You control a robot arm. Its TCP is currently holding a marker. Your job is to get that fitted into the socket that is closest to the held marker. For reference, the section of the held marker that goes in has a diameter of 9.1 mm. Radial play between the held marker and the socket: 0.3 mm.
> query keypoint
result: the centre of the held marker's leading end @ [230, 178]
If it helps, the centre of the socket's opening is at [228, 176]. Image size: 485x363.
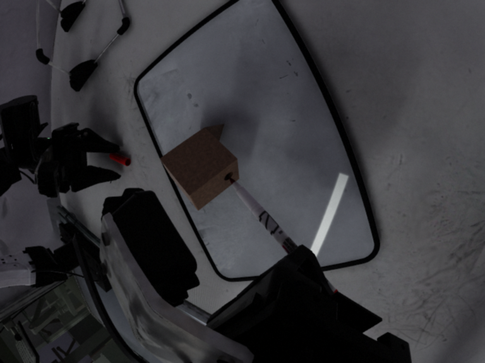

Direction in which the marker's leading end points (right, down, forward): [-0.60, -0.67, 0.45]
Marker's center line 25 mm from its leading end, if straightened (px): [249, 198]
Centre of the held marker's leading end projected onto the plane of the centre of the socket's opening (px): [228, 176]
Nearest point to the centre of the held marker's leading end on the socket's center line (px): [230, 177]

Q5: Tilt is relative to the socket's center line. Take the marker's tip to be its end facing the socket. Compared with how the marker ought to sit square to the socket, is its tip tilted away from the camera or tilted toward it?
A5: Away from the camera

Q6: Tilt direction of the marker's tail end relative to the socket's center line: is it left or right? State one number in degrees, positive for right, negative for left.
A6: -3

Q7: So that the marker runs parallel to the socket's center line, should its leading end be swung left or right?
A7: Left
